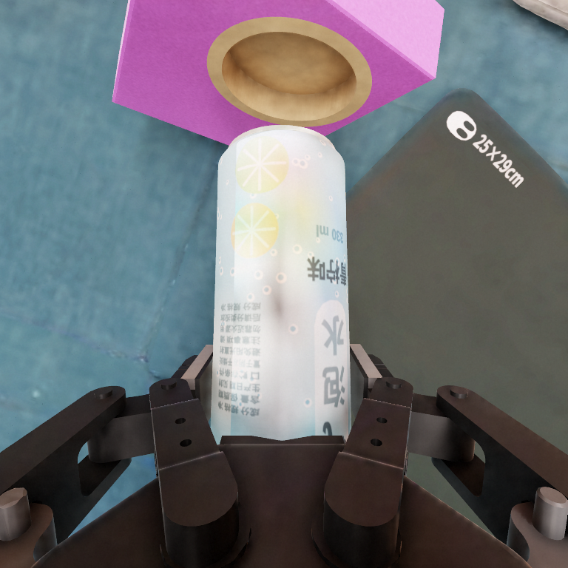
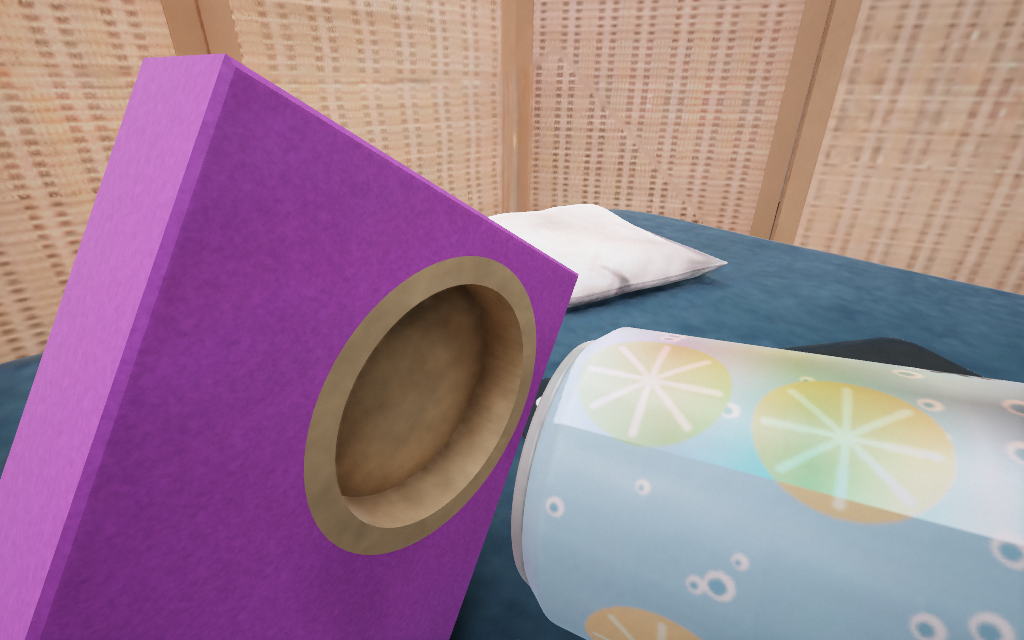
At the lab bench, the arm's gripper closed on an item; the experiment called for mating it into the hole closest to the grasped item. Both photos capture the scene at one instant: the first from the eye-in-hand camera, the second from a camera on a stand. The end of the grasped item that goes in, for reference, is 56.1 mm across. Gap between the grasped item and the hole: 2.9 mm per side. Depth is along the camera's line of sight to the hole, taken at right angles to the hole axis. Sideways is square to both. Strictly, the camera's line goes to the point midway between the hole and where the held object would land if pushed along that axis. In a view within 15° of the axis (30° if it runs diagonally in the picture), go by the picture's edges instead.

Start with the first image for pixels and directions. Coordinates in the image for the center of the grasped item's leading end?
[281, 156]
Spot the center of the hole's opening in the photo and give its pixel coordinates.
[288, 85]
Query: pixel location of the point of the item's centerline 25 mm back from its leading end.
[280, 210]
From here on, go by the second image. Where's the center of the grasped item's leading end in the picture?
[571, 457]
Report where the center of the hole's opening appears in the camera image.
[447, 406]
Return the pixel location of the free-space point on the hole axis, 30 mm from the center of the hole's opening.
[548, 462]
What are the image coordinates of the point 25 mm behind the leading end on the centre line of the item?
[700, 498]
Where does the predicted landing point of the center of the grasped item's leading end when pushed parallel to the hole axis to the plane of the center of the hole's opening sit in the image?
[450, 394]
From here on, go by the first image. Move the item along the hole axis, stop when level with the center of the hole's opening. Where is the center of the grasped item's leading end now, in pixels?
[291, 81]
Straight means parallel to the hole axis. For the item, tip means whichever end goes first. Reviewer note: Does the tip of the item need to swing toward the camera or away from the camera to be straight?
The tip needs to swing 6.6° toward the camera.
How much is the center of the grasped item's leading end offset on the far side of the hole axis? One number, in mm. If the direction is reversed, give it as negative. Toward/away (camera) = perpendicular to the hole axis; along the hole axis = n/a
-2.9
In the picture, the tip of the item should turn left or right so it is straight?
right
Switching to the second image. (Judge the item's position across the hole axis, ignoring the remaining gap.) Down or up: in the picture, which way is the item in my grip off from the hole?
up
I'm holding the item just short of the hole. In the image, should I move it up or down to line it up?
down
